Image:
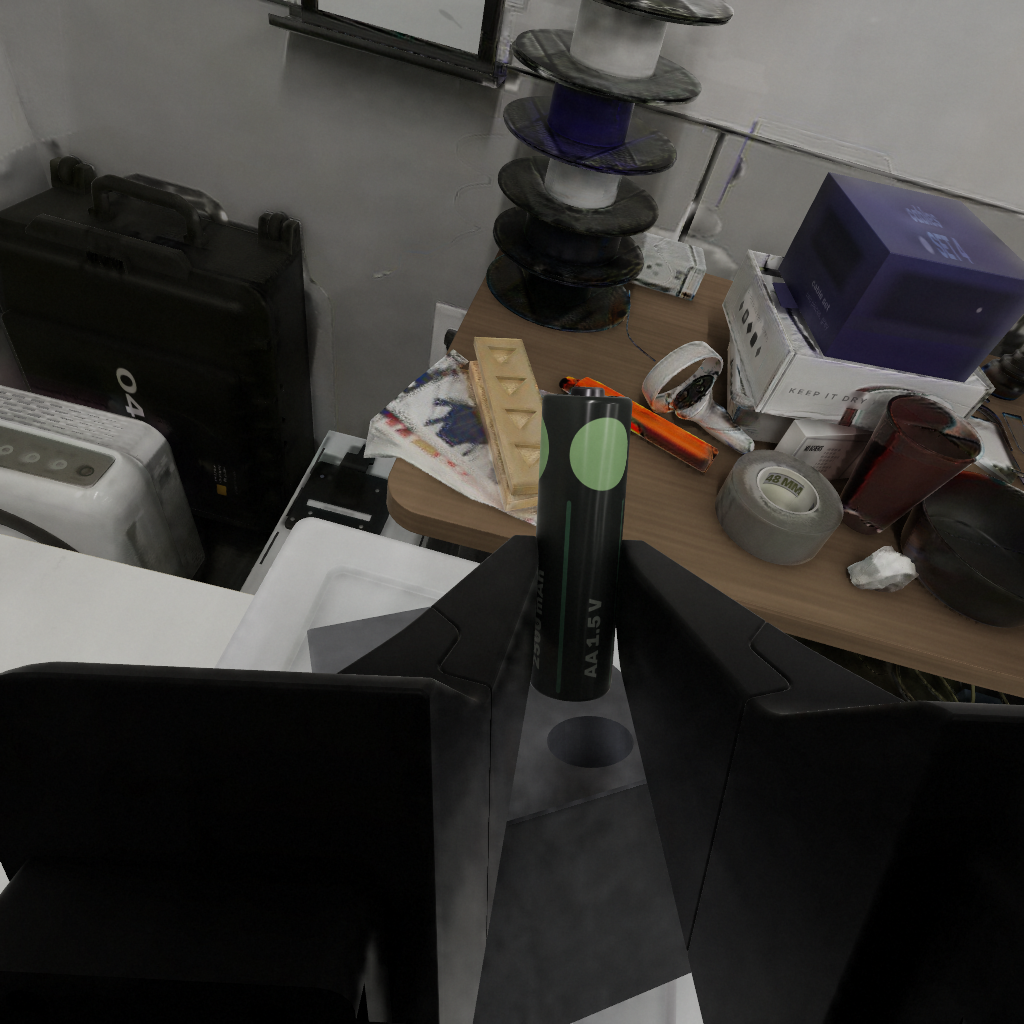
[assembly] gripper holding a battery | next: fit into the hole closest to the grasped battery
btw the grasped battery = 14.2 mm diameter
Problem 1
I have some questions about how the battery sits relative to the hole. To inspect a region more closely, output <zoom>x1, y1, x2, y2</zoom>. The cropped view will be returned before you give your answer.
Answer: <zoom>310, 400, 760, 850</zoom>
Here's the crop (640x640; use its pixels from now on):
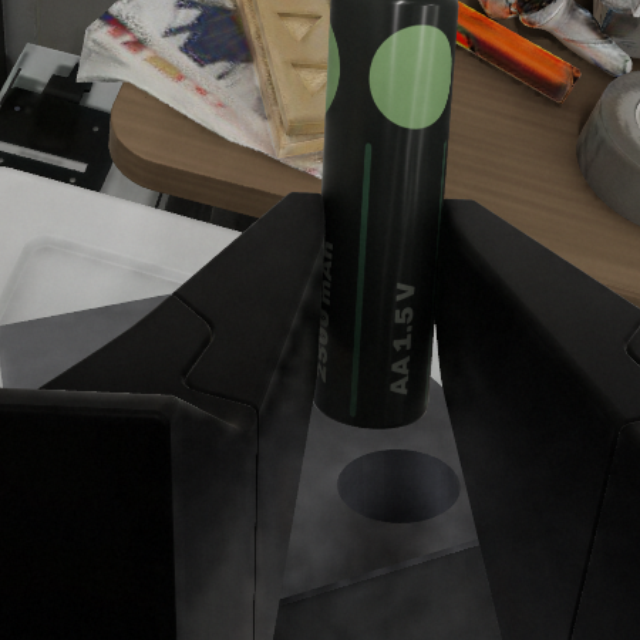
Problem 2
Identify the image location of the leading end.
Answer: (369, 404)
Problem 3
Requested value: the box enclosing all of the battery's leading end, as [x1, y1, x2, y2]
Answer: [311, 379, 427, 433]
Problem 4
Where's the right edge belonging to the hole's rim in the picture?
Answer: (460, 484)
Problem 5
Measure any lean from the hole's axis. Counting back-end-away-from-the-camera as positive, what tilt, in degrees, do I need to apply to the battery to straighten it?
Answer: -4 degrees
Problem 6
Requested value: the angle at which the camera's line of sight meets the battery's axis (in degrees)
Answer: 64
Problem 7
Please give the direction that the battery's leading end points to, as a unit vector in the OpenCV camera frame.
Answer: [-0.04, 0.98, 0.20]
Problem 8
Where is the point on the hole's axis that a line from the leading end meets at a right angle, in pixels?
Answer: (396, 412)
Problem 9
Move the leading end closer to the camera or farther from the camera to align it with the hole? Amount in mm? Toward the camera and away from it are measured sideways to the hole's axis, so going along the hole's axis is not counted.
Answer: 2 mm closer
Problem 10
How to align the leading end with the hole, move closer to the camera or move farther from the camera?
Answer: closer
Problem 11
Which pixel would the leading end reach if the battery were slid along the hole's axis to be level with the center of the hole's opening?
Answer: (371, 475)
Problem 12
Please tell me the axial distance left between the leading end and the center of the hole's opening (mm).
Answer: 10
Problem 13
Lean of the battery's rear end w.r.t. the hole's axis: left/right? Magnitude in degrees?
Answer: 5° right
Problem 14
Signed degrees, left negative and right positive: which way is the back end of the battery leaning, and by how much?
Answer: +5°
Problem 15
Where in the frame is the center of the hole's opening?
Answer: (398, 483)
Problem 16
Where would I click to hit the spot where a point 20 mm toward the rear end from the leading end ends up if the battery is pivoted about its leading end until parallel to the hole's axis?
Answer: (363, 250)
